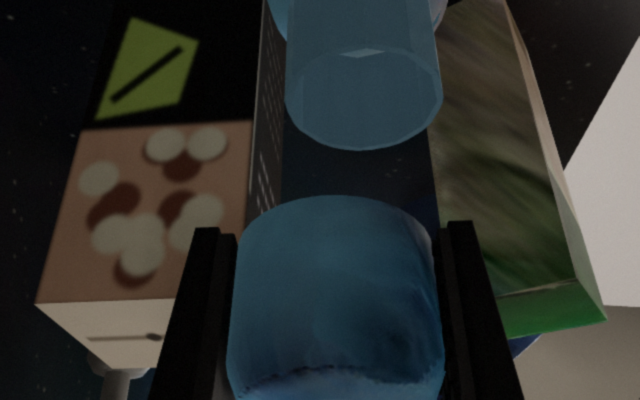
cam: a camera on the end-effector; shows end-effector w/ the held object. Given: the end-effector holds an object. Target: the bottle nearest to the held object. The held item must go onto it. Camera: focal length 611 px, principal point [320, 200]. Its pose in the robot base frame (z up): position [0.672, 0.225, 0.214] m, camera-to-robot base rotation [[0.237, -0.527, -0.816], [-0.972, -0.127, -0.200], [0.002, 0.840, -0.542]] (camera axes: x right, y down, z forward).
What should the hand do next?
Tilt the object's tail end 7° away from the viewer, pivoting on its leading end. Move the object 7 mm to the right and 13 mm toward the viewer. Then push it straight on.
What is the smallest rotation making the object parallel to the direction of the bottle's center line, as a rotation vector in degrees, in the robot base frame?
[2, -6, 0]
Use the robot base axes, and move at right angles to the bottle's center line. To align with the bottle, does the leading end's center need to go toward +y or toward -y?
-y
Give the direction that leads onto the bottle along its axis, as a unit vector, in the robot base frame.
[0.00, 0.00, -1.00]
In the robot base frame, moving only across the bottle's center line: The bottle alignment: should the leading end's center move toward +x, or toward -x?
+x
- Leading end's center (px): [334, 257]
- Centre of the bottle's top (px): [364, 103]
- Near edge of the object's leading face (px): [330, 194]
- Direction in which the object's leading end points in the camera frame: [0.01, -0.77, 0.64]
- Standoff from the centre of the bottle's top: 29 mm
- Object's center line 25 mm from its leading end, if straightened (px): [336, 382]
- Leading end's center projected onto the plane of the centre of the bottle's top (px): [332, 142]
